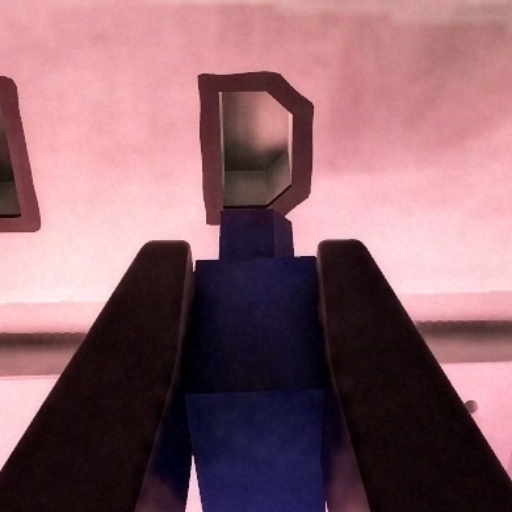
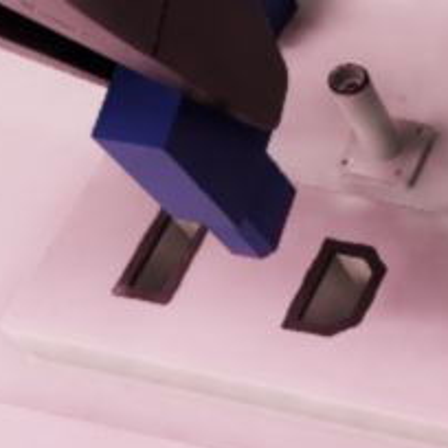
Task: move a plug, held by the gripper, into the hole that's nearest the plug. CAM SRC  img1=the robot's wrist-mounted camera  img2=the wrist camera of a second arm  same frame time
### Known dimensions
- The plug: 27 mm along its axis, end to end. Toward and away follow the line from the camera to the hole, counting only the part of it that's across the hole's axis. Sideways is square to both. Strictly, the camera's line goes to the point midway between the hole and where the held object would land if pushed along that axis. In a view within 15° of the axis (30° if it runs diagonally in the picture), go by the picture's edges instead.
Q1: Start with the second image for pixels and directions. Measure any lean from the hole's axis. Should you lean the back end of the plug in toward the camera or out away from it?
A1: away
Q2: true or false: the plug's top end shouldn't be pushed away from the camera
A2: false
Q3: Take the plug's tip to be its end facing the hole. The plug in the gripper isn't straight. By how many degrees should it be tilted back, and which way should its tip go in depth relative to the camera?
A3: 4°, tip toward the camera
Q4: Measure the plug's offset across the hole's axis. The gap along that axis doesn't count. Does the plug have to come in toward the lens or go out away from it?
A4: out
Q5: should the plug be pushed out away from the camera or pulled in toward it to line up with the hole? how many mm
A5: pushed out away from the camera, 2.8 mm
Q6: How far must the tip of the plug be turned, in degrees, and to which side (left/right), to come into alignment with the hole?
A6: 6 degrees, left
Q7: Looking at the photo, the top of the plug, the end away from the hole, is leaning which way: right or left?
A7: left
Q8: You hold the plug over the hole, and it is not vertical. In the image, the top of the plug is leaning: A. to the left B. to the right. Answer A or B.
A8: A
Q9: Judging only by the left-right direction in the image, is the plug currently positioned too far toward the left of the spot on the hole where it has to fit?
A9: Yes
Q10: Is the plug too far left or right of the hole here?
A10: left
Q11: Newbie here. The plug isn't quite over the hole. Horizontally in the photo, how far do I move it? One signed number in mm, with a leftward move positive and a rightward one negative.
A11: -3.4 mm
